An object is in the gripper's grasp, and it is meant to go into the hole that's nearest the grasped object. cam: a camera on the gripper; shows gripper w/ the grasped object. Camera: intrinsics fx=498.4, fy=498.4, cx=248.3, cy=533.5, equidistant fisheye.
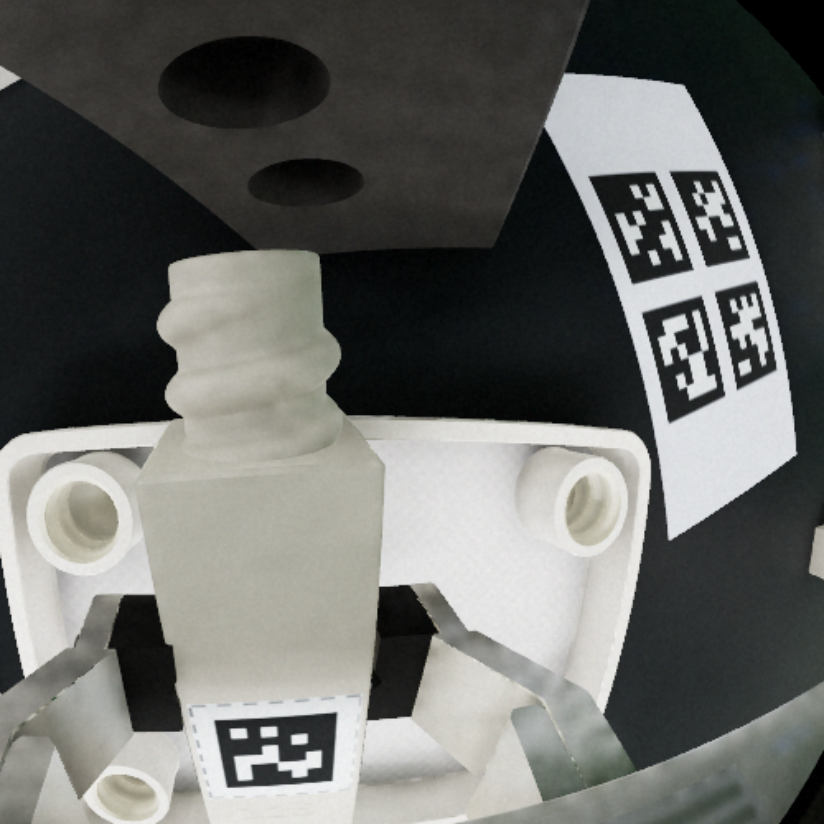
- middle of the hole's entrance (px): (244, 87)
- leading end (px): (243, 257)
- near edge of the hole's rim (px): (241, 36)
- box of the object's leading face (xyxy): [167, 249, 318, 266]
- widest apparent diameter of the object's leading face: 151 px
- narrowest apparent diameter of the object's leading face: 13 px
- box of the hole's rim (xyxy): [157, 36, 330, 128]
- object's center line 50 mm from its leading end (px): (267, 583)
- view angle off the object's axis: 85°
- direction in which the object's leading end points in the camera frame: [-0.07, -0.89, -0.45]
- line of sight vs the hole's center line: 53°
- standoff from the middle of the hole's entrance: 29 mm
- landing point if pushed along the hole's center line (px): (233, 86)
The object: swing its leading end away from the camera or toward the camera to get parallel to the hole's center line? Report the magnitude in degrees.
away, 13°
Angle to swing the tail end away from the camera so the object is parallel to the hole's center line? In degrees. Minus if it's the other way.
-13
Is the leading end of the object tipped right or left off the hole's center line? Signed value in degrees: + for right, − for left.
-1
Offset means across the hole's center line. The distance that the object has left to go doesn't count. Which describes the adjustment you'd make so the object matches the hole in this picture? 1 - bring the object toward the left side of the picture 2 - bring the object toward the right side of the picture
2
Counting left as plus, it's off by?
2 mm
